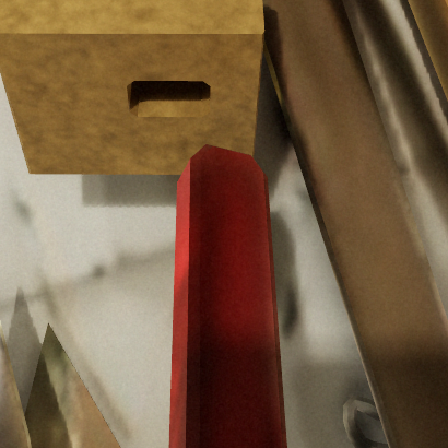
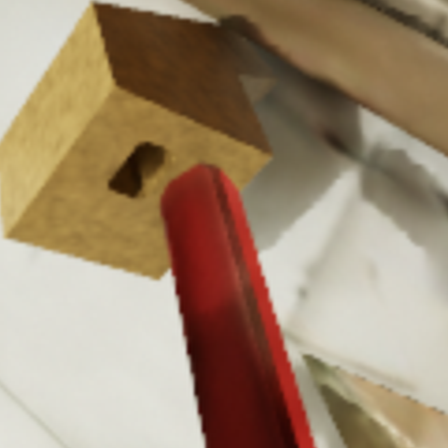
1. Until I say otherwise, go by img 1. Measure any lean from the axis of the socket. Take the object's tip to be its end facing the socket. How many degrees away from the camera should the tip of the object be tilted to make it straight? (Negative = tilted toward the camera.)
-5°

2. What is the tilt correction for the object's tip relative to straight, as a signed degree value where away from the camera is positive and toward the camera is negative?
-5°

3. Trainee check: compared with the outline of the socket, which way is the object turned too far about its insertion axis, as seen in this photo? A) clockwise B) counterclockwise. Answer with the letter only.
A

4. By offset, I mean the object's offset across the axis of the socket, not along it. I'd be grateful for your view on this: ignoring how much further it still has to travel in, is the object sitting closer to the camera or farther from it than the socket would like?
farther

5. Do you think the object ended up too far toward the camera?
No

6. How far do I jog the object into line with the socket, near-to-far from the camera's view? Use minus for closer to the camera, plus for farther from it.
-6 mm

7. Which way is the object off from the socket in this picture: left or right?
right

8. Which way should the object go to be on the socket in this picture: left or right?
left

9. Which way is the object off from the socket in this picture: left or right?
right
